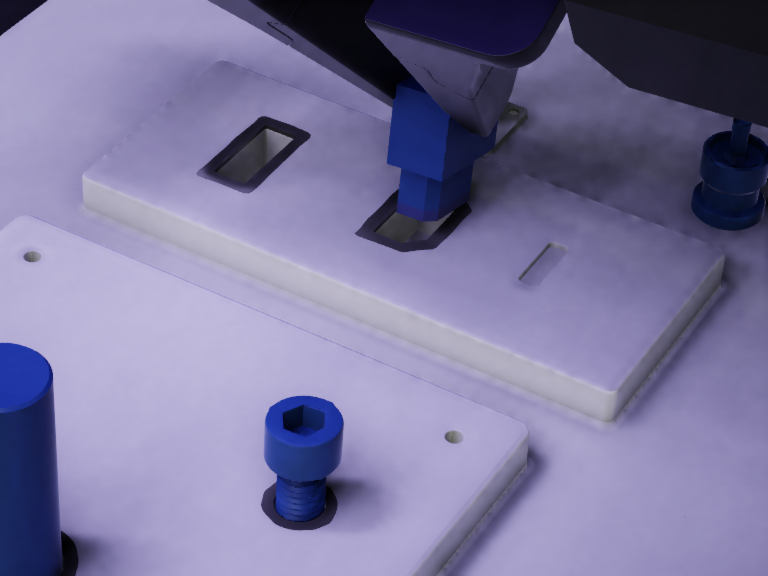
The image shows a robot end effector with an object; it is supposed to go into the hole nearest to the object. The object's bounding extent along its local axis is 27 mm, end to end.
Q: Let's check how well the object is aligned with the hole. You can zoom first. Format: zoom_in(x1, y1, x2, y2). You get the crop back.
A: zoom_in(290, 40, 540, 290)
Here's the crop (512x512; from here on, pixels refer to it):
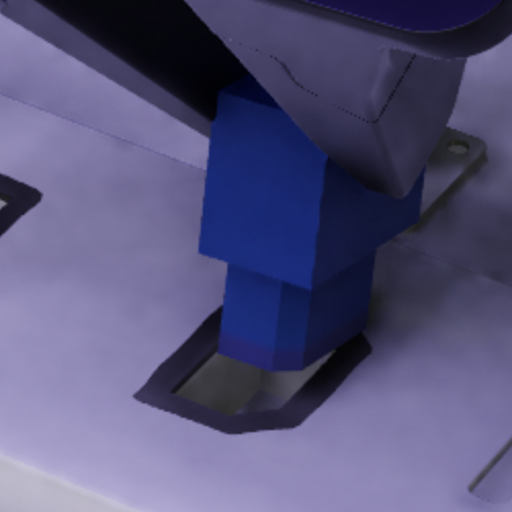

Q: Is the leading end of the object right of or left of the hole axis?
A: Right

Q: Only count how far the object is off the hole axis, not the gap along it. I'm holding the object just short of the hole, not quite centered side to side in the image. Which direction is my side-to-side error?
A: Rightward.

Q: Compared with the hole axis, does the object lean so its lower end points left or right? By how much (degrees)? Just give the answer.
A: 2° left

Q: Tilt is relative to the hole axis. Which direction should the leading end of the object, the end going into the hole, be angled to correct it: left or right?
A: right

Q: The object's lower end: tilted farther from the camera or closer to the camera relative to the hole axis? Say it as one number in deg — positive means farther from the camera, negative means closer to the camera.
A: -12

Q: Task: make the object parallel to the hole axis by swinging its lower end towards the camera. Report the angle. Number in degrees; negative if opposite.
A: -12
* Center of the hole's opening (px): (263, 358)
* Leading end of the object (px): (297, 337)
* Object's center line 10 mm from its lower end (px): (308, 240)
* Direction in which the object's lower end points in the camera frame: [-0.09, 0.89, 0.45]
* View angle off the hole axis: 53°
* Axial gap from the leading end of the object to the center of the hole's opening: 2.9 mm
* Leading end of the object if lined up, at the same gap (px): (265, 334)
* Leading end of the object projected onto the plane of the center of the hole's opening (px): (295, 361)
